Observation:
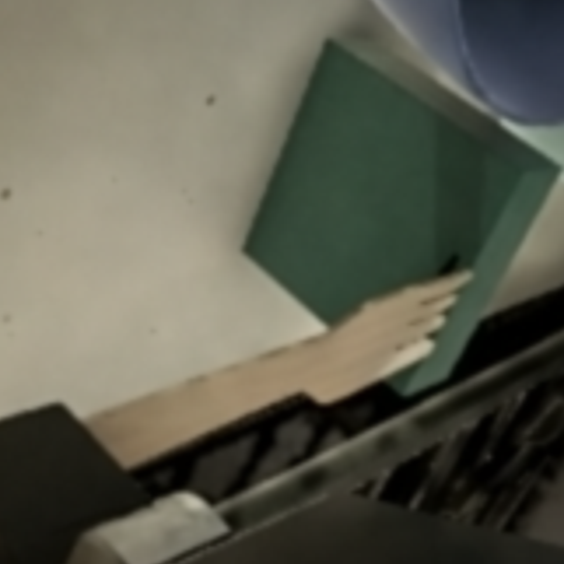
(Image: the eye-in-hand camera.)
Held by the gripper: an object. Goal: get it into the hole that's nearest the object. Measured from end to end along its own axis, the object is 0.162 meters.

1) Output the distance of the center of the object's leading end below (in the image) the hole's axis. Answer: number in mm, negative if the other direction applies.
4
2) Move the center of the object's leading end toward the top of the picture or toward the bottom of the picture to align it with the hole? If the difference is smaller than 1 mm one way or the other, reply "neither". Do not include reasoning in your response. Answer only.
up
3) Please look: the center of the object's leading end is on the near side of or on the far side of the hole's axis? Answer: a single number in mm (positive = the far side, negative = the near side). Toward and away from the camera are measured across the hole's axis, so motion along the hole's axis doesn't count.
-5
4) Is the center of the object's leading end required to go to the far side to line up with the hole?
yes
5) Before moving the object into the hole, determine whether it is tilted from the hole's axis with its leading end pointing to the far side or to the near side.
far side
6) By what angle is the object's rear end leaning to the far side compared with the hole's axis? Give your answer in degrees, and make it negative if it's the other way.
-2
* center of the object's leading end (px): (448, 310)
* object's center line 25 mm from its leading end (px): (393, 332)
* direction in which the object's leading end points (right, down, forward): [0.61, -0.24, 0.75]
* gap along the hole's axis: 2 mm
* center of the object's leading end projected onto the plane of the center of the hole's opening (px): (452, 308)
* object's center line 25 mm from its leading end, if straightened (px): (389, 329)
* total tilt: 3°
